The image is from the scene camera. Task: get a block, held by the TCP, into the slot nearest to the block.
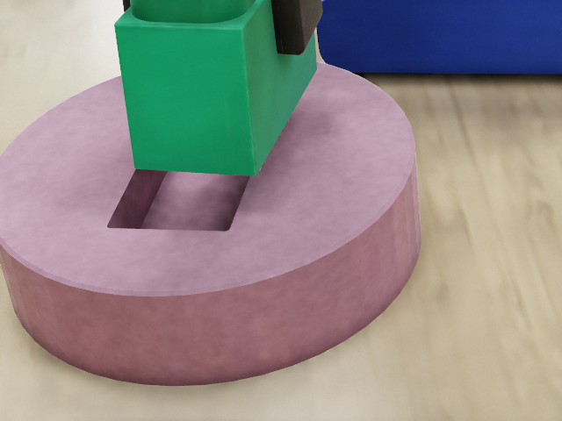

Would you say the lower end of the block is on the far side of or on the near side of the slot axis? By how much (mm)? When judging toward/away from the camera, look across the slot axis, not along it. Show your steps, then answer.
Bottom at [231, 115], slot at [198, 158]
Gap along the axis ≈ 12.5 mm
Pushed straight in, it lands at [237, 156]
Its miss has a component of 4.2 px to the near side
Scale that way ≈ 2.02 px/mm
Offset = 4.2 / 2.02 = 2.1 mm
Final answer: Near side, 2.1 mm
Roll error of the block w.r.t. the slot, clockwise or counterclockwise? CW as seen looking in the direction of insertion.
Clockwise
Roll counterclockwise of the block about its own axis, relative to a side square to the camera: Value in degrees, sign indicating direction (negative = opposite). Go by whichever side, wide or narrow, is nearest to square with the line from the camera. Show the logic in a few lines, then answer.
Across its bottom, its midline runs from [174, 113] to [289, 118]
Square to the camera, that would run from [171, 121] to [291, 110]
So it's rolled about 19° clockwise
Final answer: -19
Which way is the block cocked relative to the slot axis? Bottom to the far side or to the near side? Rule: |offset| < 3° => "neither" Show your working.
Bottom at [231, 115]
30 mm back along its center line: [220, 6]
If it were straight, that would be at [214, 12]
The difference has a component of 4.9 px to the far side
At about 1.81 px/mm, that's 4.9 / 1.81 = 2.7 mm
Its rear end leans asin(2.7 / 30) = 5° that way, so its bottom points to the near side
Final answer: Near side
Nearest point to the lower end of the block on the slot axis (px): [191, 118]
